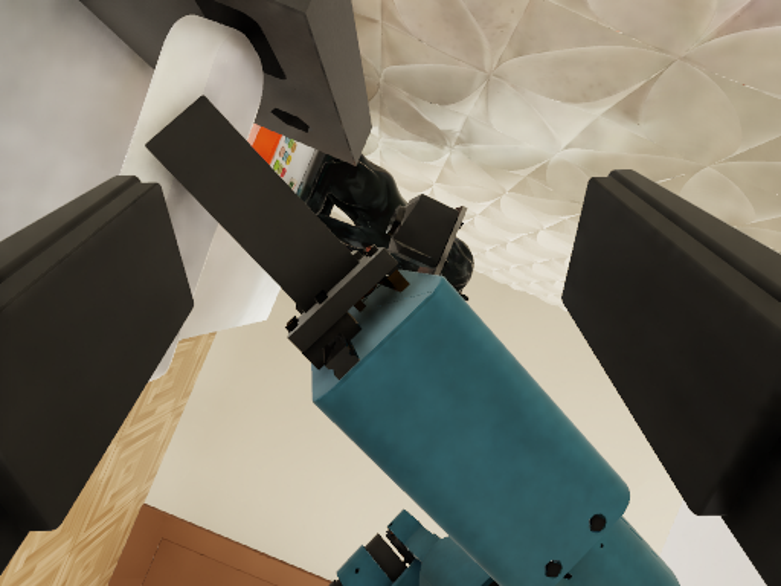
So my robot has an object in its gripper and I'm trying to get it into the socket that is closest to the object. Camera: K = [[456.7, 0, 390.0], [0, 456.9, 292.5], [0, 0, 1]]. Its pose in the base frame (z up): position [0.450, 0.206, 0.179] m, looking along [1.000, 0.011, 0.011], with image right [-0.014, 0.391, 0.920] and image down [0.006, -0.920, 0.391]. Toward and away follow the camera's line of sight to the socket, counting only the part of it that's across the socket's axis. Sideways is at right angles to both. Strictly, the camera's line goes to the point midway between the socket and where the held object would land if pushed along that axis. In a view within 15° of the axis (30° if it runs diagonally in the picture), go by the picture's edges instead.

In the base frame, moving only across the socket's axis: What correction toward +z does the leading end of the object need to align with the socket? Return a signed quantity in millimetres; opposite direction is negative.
0.8
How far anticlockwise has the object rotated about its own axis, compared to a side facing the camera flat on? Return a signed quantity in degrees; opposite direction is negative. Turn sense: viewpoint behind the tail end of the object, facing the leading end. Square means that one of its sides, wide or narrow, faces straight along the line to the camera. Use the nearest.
27
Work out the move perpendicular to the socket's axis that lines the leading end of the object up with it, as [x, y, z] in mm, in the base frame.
[8.1, 0.1, 0.8]
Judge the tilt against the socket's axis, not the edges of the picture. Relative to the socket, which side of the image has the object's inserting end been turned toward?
Left
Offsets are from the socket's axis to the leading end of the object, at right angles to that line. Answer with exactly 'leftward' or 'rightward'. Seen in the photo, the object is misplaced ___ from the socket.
leftward
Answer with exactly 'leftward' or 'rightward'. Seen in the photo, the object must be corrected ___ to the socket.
rightward
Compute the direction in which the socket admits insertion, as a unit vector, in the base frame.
[-0.01, 1.00, 0.00]
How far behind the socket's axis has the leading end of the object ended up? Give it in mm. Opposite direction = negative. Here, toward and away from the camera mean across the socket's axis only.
-6.9
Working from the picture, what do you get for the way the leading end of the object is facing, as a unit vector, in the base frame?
[-0.04, 1.00, -0.06]
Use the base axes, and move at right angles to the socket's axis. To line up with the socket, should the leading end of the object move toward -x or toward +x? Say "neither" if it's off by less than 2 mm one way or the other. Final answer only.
+x
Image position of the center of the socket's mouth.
[243, 41]
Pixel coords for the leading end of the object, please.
[231, 36]
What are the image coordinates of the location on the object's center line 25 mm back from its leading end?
[208, 102]
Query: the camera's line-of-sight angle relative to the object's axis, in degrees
71
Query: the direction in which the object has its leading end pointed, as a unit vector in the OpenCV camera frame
[0.33, -0.94, -0.03]
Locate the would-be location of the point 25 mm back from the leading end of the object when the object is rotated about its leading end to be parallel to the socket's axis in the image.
[203, 100]
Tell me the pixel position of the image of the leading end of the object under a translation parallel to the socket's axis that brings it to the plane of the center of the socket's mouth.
[234, 28]
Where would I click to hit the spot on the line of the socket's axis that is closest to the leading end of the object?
[240, 49]
